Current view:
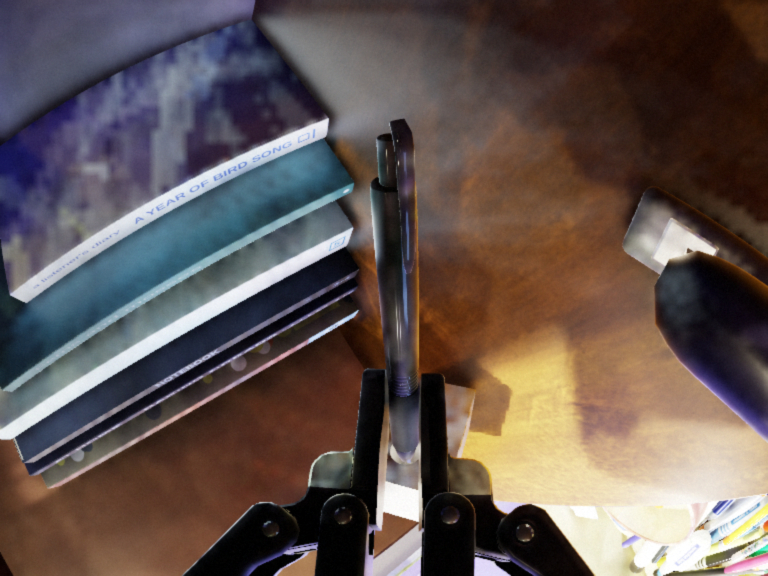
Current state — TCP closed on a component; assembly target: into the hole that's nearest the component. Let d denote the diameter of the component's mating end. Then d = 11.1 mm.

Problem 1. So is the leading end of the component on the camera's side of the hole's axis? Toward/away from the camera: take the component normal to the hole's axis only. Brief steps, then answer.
Leading end at (406, 462), hole at (405, 451)
Gap along the axis ≈ 0.6 mm
Pushed straight in, it lands at (406, 462)
Its miss has a component of 11.8 px towards the camera
Scale that way ≈ 1.86 px/mm
Offset = 11.8 / 1.86 = 6.3 mm
So: yes
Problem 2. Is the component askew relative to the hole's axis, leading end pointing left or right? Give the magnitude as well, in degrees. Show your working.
Leading end at (406, 462)
50 mm back along its center line: (403, 402)
If it were straight, that would be at (404, 393)
The difference has a component of 0.5 px left
At about 2.88 px/mm, that's 0.5 / 2.88 = 0.2 mm
Its tail end leans asin(0.2 / 50) = 0° that way
So: 0°
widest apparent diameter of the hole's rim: 31 px
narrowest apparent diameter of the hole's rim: 26 px
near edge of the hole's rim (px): (406, 464)
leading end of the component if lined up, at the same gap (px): (405, 450)
